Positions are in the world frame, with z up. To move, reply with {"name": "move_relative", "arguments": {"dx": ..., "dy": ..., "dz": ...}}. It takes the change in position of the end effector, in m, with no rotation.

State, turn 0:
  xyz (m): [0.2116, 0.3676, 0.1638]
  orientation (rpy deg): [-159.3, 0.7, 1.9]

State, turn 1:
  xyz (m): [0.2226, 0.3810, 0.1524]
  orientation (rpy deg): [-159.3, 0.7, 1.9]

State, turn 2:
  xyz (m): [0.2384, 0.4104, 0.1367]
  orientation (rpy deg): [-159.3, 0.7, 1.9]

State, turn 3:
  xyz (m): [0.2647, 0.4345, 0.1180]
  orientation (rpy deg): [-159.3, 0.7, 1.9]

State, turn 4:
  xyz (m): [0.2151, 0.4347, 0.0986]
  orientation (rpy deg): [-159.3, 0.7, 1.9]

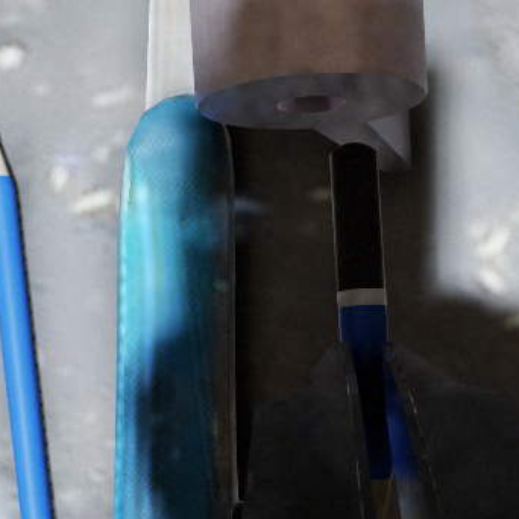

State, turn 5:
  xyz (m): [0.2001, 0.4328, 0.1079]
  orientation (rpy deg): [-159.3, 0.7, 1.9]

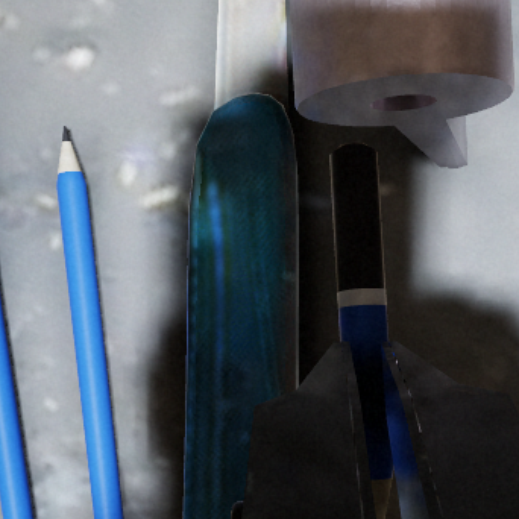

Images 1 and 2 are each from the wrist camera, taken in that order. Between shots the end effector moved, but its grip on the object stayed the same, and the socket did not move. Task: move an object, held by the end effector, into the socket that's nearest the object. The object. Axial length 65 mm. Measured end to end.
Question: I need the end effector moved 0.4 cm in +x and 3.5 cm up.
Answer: {"name": "move_relative", "arguments": {"dx": 0.0040, "dy": 0.0000, "dz": 0.0350}}

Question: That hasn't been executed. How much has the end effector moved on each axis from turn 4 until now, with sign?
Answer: [-0.0150, -0.0019, 0.0093]

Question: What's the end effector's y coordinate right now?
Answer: 0.4328
